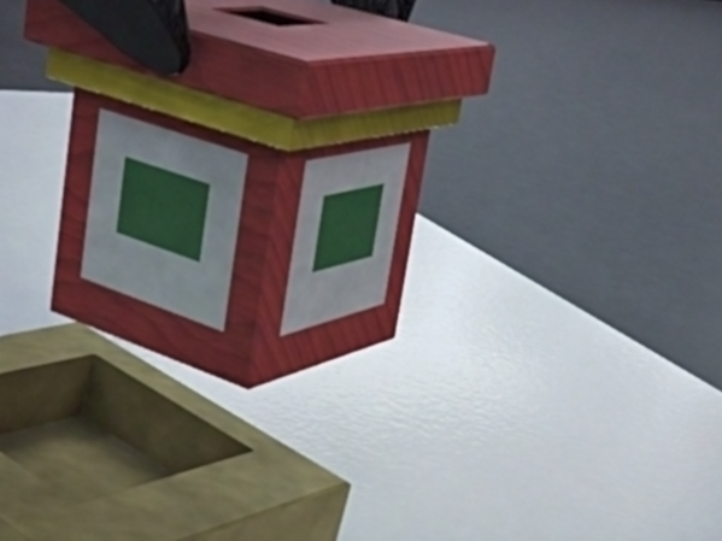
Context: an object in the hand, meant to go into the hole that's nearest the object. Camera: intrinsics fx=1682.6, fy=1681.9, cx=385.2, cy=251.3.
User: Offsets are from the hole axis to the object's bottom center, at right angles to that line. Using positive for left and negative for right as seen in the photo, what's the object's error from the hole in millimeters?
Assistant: -25.5 mm
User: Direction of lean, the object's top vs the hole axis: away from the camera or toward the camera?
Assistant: Away
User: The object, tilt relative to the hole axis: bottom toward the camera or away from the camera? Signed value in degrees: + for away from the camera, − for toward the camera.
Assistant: -3
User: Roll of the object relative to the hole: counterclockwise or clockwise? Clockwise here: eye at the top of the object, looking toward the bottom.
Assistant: Counterclockwise
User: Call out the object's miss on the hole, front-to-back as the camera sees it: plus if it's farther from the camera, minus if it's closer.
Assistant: -14.7 mm
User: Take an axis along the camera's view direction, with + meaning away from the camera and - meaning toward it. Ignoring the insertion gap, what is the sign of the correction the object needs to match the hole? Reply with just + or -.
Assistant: +
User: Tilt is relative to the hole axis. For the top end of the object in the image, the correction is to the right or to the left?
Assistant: right
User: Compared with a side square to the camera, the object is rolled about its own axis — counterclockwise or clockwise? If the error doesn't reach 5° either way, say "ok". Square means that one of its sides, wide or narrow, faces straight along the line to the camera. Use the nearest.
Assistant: Clockwise
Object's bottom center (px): [226, 325]
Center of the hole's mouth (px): [86, 421]
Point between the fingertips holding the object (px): [282, 135]
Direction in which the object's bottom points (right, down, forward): [-0.16, 0.95, 0.27]
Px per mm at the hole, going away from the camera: 1.9
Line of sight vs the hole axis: 64°
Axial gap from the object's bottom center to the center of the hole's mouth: 36.2 mm
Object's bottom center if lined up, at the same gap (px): [117, 277]
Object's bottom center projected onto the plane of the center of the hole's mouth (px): [191, 472]
